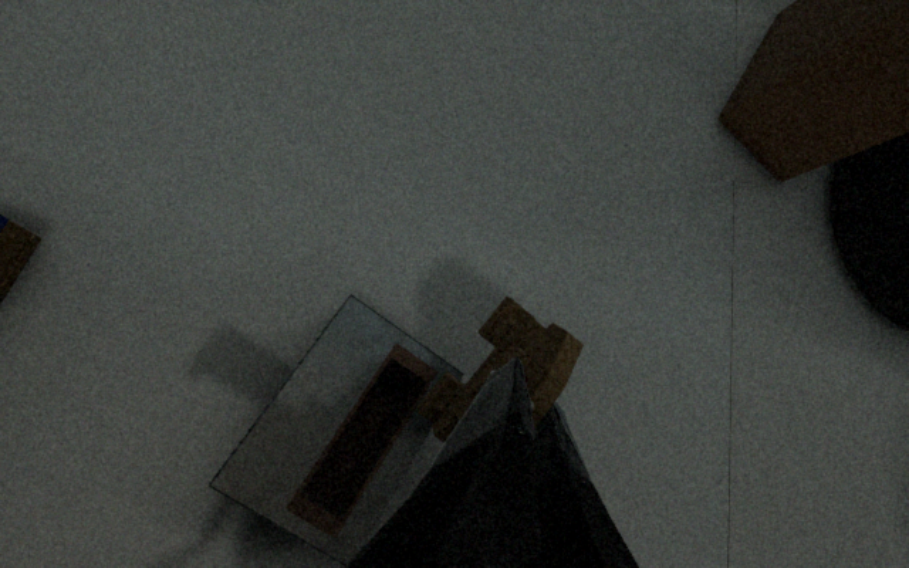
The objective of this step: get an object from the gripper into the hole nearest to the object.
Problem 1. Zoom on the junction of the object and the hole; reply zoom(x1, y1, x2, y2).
zoom(140, 118, 590, 568)
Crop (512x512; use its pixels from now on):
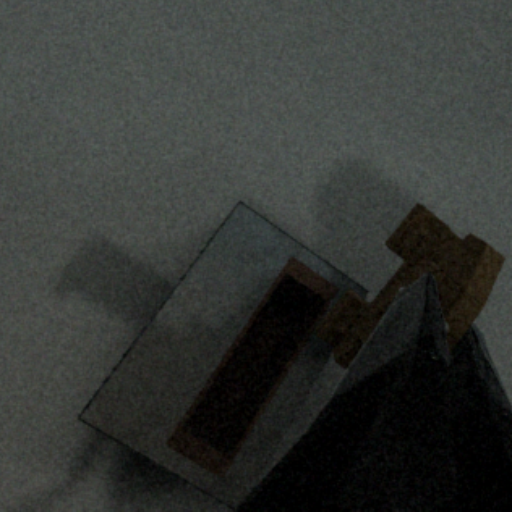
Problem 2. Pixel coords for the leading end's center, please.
(380, 276)
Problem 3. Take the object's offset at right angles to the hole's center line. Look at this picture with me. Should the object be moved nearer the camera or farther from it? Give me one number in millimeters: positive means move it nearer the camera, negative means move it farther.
+26.9 mm
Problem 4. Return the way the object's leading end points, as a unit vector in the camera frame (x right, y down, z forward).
[-0.22, -0.19, 0.96]
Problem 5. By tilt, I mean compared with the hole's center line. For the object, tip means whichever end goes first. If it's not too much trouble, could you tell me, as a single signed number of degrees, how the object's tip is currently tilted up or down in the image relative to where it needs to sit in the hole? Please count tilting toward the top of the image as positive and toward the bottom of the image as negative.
+23°
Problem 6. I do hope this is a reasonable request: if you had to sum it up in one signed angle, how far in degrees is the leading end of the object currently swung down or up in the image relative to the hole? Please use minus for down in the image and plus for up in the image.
+23°
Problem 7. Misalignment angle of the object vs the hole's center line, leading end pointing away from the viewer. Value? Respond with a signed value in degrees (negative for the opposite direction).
+3
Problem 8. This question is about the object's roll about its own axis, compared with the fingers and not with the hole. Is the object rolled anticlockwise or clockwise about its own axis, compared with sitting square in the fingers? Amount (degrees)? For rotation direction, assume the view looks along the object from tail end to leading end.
1° clockwise
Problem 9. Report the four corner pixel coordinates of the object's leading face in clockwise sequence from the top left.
(417, 201), (444, 224), (344, 348), (314, 328)
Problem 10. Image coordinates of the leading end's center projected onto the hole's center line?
(270, 368)
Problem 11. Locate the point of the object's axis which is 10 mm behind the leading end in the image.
(390, 289)
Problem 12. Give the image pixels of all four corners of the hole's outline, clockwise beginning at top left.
(286, 272), (326, 300), (228, 457), (181, 429)
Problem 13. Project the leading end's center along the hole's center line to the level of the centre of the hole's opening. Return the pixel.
(358, 278)
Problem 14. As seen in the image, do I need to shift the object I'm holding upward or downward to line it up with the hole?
downward
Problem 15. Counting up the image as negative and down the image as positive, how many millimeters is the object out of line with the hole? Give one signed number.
-27.9 mm
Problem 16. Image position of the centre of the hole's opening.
(259, 360)
